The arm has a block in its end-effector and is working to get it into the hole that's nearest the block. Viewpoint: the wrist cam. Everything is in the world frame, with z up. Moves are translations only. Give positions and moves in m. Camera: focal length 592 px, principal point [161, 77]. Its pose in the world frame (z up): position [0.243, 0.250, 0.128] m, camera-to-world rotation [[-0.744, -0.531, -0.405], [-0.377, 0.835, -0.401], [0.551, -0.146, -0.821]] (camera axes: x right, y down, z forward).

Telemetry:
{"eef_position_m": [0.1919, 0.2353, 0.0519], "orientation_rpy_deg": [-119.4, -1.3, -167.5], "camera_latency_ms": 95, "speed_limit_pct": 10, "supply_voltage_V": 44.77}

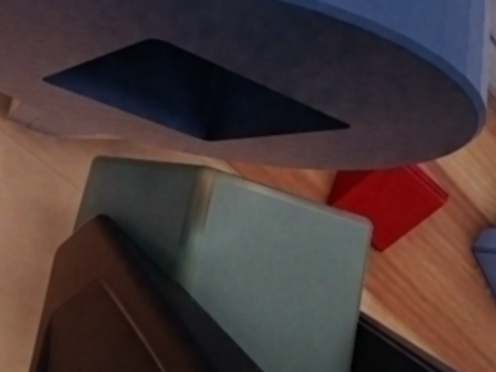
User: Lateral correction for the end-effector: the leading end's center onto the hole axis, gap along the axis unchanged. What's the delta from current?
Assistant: [0.0079, 0.0017, -0.0019]
